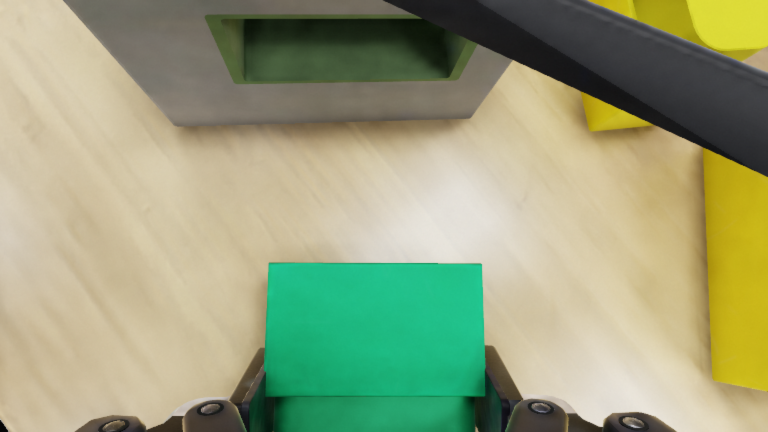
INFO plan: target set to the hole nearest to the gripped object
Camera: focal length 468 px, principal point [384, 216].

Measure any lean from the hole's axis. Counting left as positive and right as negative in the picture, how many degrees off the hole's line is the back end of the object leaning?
4.2°
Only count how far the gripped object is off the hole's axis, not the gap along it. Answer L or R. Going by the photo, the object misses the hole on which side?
R
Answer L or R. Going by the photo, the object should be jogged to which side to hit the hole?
L
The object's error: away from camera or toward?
Away from the camera.
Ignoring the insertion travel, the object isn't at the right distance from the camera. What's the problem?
It's too far from the camera.
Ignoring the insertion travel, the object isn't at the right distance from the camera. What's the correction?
Bring it closer to the camera.
